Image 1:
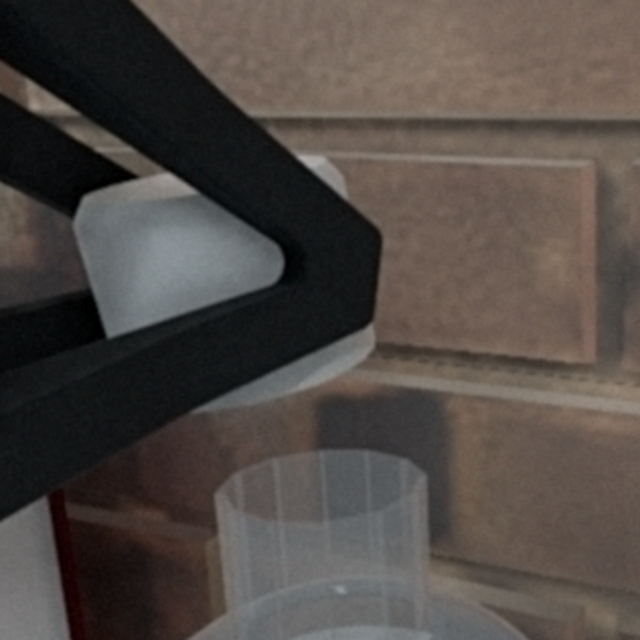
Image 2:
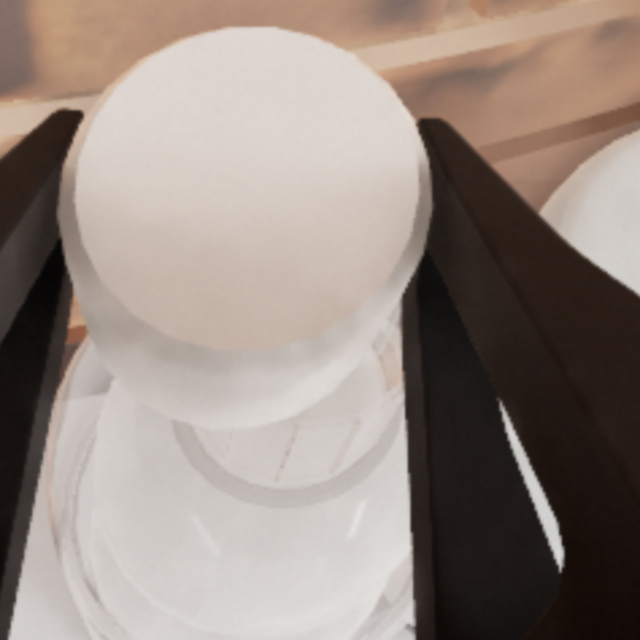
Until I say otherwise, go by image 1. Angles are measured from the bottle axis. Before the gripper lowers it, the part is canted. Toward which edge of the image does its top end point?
Left
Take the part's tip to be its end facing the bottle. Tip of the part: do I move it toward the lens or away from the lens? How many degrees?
Toward the lens, 4°
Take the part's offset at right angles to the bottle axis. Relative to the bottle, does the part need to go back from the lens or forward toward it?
Forward toward the lens, 7.5 mm.
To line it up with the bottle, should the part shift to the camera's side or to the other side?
the camera's side
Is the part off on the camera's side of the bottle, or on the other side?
the other side
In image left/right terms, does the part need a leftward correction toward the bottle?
No
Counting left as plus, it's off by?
8.9 mm
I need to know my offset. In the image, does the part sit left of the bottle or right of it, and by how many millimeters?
Left of it, 8.9 mm
